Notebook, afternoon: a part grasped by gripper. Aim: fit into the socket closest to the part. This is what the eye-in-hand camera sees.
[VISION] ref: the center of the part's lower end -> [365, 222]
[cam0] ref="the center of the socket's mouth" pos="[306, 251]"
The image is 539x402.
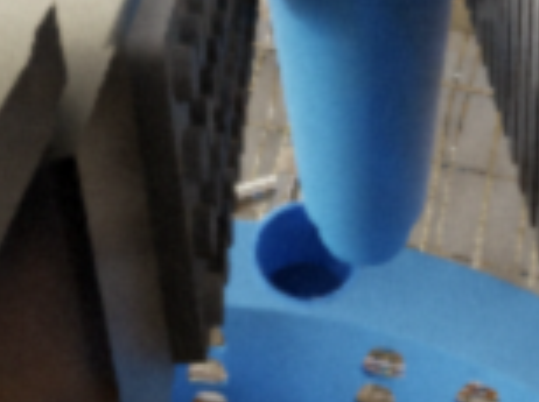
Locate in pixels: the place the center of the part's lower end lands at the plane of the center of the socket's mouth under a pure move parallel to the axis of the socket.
[360, 252]
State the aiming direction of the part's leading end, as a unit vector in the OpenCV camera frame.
[0.06, 0.43, 0.90]
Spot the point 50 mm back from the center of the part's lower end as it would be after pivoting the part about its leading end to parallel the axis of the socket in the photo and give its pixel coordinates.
[388, 71]
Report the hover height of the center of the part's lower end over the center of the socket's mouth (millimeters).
13.1 mm
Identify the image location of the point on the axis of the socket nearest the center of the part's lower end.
[308, 221]
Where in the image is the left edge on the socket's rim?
[257, 246]
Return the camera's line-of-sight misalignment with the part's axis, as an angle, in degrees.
18°
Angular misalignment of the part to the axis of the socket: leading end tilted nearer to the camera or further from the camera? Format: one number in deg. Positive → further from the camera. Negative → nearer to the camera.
8
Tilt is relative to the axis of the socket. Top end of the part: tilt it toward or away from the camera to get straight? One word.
away
